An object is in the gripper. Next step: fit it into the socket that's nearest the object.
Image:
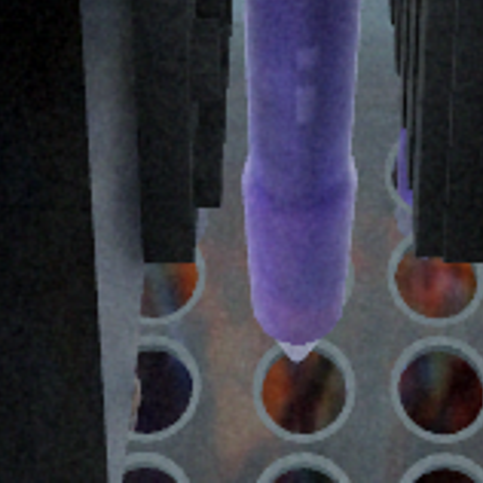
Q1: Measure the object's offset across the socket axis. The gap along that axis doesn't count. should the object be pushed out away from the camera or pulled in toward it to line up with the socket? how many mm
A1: pushed out away from the camera, 4 mm
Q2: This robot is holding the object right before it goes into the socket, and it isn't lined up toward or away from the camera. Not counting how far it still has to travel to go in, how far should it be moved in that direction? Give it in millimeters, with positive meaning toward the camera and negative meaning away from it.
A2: -4 mm
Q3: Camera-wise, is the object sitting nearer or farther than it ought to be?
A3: nearer
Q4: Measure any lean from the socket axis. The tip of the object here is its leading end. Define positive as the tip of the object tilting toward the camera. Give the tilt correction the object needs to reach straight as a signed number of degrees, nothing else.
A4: -5
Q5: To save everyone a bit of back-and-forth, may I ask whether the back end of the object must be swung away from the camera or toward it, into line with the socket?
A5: Toward
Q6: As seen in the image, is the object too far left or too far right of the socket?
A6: Too far left
